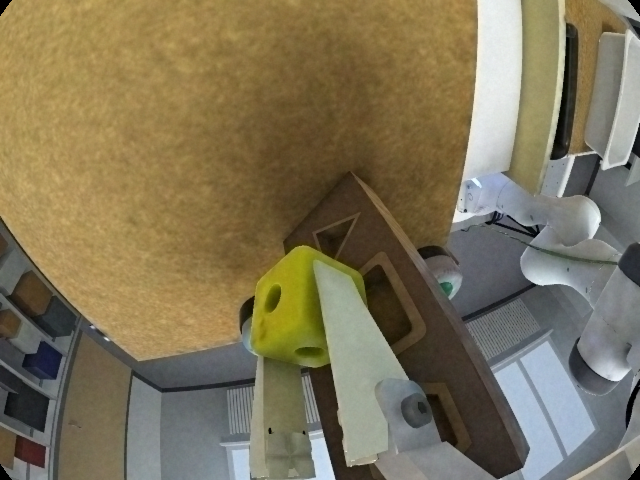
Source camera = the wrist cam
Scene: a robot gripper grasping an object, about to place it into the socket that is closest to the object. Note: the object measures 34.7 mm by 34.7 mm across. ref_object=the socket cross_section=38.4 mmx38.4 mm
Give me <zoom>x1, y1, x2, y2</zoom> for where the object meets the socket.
<zoom>240, 220, 450, 430</zoom>
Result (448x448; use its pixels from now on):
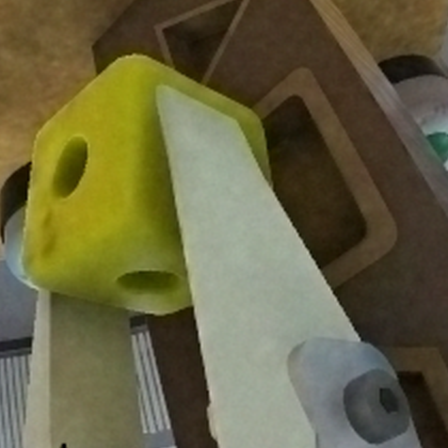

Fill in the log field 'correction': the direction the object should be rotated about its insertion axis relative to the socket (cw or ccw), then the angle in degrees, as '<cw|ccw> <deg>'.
ccw 12

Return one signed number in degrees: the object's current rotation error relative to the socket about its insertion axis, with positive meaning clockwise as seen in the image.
12

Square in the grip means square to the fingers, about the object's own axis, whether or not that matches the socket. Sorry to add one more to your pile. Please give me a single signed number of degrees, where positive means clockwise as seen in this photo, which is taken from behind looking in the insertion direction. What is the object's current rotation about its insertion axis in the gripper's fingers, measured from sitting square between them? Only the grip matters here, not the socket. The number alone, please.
11

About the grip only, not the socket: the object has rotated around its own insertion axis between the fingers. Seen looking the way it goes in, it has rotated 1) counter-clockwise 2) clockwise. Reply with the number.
2

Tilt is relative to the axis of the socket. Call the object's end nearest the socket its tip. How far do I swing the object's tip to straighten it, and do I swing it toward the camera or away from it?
5°, away from the camera

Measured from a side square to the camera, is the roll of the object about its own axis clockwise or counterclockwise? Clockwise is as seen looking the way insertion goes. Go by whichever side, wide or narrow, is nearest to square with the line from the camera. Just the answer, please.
counterclockwise

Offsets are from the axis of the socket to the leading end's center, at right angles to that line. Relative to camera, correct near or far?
Near

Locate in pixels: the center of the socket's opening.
(262, 209)

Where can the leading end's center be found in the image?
(215, 219)

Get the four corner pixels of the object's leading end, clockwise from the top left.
(160, 180), (265, 113), (289, 270), (164, 318)

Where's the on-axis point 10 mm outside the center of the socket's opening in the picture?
(231, 198)

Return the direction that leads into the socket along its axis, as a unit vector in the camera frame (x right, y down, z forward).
[0.72, 0.41, 0.56]

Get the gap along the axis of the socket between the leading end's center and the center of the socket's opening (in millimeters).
8 mm

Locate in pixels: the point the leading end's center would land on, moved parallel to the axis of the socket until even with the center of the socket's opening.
(241, 227)

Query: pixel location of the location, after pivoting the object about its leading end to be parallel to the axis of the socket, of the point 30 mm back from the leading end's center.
(97, 180)

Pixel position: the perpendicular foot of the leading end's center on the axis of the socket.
(237, 200)
